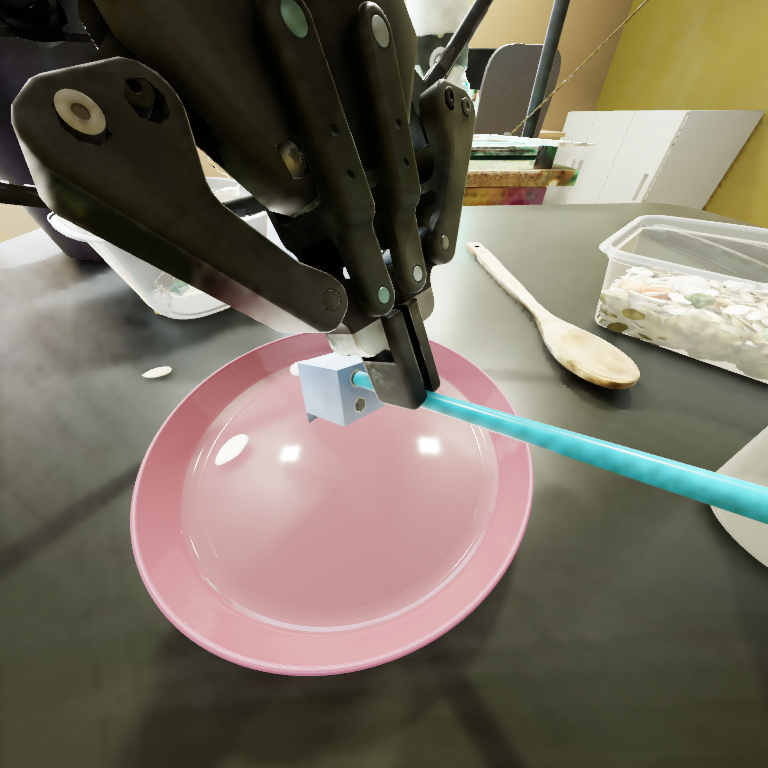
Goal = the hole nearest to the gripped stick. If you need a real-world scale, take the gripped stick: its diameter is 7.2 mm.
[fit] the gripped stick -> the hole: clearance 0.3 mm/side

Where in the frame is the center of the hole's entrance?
(357, 378)
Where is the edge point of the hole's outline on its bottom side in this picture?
(355, 386)
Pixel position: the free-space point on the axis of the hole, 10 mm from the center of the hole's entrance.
(371, 381)
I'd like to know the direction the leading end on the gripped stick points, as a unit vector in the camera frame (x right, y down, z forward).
[-0.72, -0.22, 0.66]
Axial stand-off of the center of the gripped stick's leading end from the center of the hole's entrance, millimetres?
4 mm
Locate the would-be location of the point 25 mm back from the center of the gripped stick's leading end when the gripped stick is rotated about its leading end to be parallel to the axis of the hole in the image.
(397, 386)
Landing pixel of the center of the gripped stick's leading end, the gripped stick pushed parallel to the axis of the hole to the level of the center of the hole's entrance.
(352, 377)
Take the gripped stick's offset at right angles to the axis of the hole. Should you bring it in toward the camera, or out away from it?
Out away from it
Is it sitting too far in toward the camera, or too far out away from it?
Too far in toward the camera
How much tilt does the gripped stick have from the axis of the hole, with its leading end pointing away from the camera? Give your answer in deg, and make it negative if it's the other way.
1
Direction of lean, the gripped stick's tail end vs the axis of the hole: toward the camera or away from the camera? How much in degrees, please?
1° toward
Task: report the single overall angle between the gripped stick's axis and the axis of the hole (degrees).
4
